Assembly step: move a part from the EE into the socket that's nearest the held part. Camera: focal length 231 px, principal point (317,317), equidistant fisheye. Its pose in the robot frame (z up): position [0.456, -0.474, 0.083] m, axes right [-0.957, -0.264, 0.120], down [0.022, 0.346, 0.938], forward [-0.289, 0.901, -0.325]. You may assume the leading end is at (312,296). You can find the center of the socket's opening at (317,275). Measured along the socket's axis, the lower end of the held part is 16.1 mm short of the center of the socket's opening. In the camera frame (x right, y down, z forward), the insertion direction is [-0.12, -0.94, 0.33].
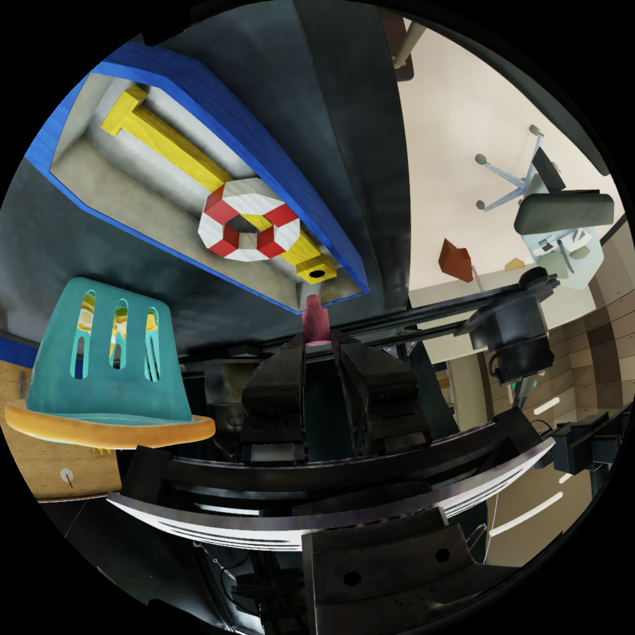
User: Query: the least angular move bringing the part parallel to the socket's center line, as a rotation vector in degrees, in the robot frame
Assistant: [3, 1, 0]
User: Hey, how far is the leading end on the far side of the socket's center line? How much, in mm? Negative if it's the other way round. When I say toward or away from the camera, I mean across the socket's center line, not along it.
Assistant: +0.6
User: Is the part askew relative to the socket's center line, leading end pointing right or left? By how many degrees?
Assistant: Right, 0.5 degrees
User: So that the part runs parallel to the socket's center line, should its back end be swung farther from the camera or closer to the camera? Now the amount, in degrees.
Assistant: Closer, 3.1 degrees
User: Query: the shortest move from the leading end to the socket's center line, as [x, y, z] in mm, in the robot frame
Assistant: [-4.8, -2.3, 0.0]
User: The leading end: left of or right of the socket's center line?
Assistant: Left
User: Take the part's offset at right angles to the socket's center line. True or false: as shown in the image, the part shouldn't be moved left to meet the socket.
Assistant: True
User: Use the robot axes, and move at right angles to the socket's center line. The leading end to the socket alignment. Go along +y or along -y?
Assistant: -y
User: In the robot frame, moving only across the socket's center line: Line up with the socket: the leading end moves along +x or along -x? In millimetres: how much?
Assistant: -x, 4.8 mm
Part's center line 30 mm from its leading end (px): (317,338)
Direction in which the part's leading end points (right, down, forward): [-0.11, -0.96, 0.27]
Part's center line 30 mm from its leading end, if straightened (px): (317,338)
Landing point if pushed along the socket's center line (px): (310,276)
